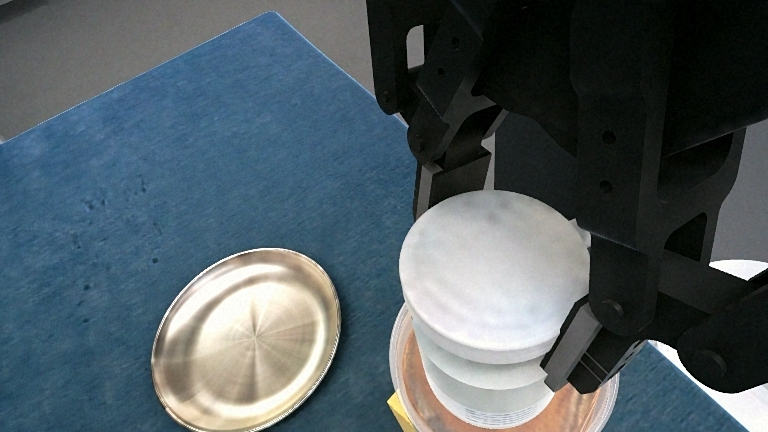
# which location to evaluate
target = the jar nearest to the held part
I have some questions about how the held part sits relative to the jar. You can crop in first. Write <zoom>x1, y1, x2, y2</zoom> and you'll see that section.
<zoom>340, 102, 670, 432</zoom>
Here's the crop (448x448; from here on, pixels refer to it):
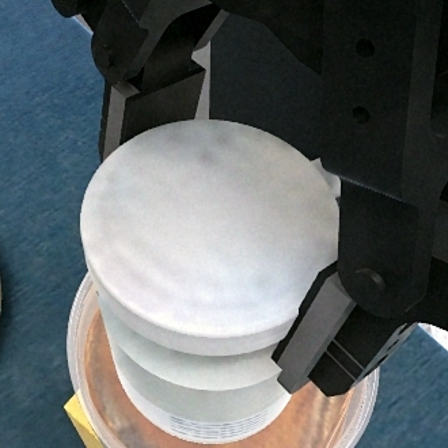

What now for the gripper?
Swing the held part's top 2° towards the camera, pivoting on its leading end. Shift the held part 6 mm towards the camera. Then guide it straight on.

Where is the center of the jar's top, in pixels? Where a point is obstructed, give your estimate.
(205, 278)

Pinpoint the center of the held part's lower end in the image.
(204, 239)

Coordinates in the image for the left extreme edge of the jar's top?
(95, 272)

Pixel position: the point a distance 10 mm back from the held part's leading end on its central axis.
(206, 213)

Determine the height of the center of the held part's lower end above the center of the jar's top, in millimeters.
7 mm

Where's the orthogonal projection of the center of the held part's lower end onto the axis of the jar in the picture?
(205, 263)
